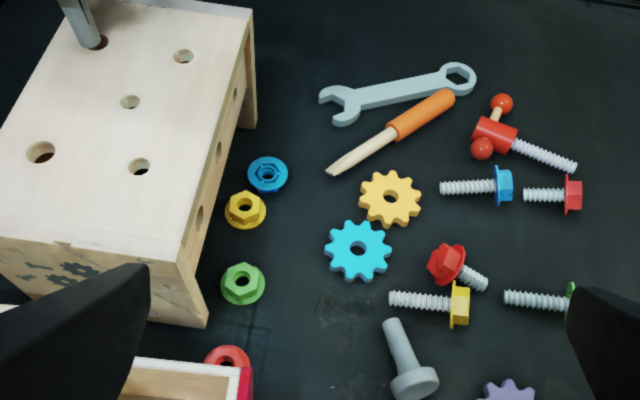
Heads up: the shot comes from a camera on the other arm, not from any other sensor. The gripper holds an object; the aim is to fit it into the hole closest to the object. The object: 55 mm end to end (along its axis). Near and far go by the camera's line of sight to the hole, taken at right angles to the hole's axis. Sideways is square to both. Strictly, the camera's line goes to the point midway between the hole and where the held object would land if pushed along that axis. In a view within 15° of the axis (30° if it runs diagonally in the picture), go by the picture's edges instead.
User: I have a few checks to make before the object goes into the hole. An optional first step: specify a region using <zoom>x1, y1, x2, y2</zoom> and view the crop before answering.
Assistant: <zoom>50, 0, 150, 100</zoom>
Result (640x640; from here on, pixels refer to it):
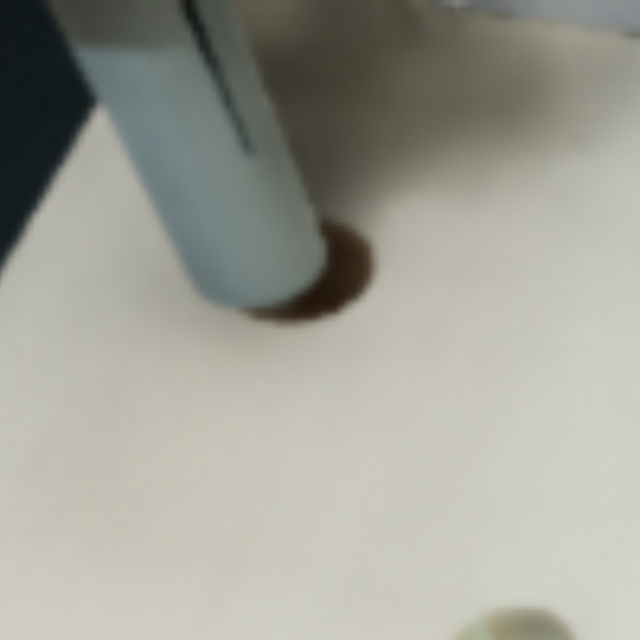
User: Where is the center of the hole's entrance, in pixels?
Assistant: [297, 270]
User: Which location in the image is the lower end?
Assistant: [259, 266]
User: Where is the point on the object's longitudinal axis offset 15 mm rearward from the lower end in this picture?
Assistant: [207, 149]
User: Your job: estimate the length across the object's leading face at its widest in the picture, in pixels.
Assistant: 139
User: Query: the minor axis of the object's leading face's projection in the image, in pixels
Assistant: 85
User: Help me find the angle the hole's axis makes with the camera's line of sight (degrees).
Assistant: 50
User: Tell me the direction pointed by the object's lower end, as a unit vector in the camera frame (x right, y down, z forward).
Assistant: [0.00, 0.55, 0.83]
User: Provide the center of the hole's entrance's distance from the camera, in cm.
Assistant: 40.8 cm
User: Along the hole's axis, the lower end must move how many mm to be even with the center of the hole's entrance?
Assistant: 2.4 mm
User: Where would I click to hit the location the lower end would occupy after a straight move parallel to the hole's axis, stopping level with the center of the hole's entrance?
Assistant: [266, 284]
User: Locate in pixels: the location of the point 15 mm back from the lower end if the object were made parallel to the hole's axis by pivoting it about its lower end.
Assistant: [215, 153]
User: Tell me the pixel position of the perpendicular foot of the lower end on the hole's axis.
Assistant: [291, 253]
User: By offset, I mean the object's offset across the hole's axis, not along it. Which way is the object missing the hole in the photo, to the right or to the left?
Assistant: It's missing it to the left.
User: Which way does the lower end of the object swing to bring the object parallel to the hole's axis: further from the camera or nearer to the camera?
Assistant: further
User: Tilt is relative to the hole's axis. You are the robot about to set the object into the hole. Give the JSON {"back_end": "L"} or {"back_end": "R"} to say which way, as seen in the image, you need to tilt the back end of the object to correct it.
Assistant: {"back_end": "R"}
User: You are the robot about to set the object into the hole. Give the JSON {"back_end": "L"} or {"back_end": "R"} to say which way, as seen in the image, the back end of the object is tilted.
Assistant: {"back_end": "L"}
